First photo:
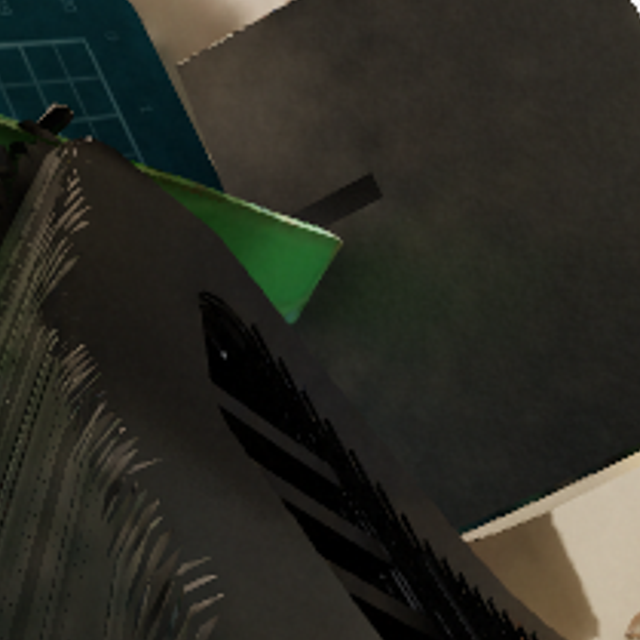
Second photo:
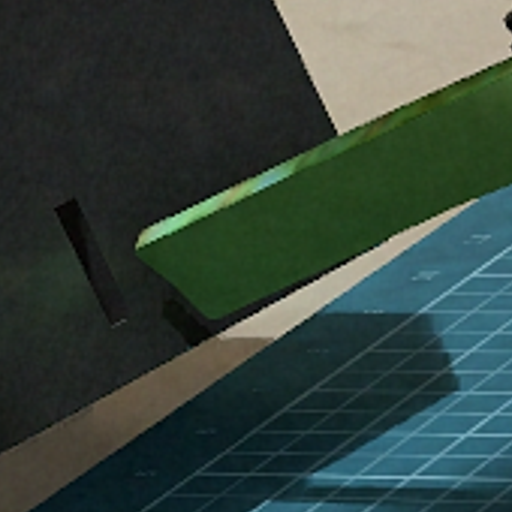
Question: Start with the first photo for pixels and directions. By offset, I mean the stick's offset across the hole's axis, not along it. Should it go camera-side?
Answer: No.

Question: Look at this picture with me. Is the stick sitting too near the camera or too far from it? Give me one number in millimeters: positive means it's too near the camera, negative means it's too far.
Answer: +1 mm

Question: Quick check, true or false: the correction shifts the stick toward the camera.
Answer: False

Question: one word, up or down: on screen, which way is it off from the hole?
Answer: down

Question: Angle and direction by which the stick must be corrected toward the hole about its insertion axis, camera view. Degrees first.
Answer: 32.7° clockwise

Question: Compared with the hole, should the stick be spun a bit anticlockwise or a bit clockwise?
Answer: clockwise

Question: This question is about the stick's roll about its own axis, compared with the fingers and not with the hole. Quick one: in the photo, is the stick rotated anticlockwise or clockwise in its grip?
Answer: It's rotated anticlockwise in its grip.

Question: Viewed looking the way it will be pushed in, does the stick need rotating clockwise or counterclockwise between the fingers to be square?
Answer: clockwise

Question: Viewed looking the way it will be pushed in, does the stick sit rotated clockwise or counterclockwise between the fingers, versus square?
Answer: counterclockwise
